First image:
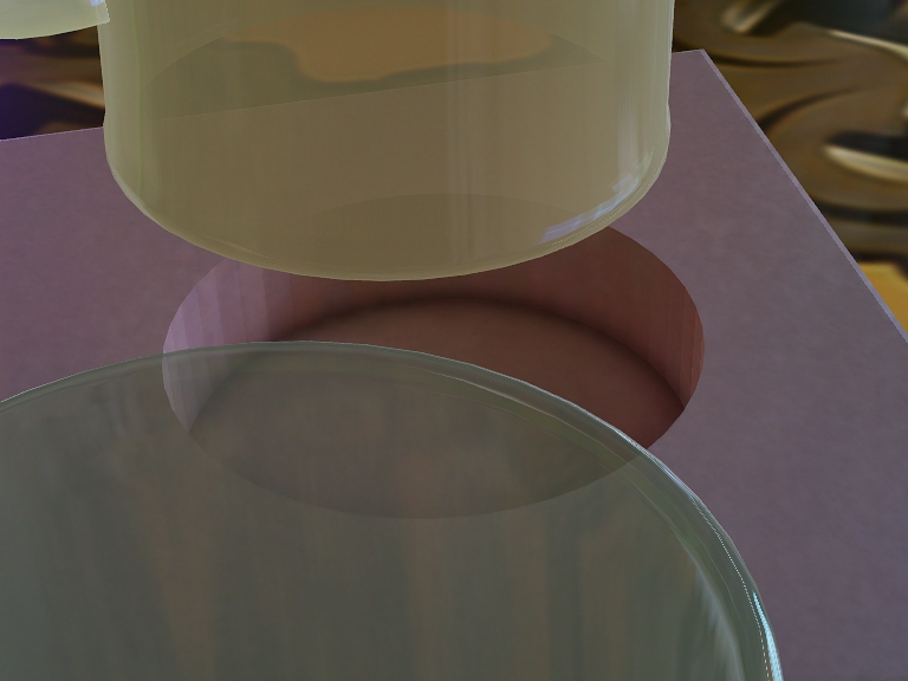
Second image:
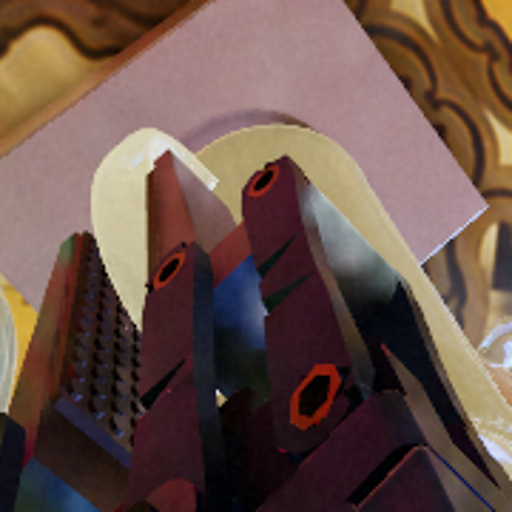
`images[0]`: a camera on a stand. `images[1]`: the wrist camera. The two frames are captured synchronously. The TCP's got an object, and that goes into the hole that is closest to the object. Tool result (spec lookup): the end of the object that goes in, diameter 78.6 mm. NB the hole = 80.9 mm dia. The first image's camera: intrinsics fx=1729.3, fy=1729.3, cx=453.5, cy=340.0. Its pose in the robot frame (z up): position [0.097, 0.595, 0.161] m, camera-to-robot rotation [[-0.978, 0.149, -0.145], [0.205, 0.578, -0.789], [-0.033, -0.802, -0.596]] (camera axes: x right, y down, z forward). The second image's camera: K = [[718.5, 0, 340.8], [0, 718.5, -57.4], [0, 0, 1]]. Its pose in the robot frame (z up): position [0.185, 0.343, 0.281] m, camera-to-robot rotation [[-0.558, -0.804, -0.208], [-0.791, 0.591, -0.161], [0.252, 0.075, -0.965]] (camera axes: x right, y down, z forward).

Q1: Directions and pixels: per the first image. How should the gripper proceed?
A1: Swing the object's back end 2° left, pivoting on its leading end. Shift the object 5 mm right and 5 mm to the near side. Then guide it straight in.
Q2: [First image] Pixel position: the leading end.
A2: [388, 125]
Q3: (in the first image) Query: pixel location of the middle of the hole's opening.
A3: [432, 335]
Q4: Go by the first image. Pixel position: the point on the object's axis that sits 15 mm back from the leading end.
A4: [386, 29]
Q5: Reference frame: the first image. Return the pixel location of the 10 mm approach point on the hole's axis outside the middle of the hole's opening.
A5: [430, 281]
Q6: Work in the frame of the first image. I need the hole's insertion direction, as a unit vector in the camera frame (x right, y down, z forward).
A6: [0.03, 0.80, 0.60]
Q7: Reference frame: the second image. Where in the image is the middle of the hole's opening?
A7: [247, 210]
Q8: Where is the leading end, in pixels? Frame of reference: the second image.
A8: [266, 233]
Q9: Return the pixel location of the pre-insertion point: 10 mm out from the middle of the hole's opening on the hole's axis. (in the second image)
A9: [250, 221]
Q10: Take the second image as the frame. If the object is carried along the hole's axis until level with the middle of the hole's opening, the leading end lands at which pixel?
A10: [253, 193]
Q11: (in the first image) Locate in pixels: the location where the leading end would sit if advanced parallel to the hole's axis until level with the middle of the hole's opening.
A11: [400, 318]
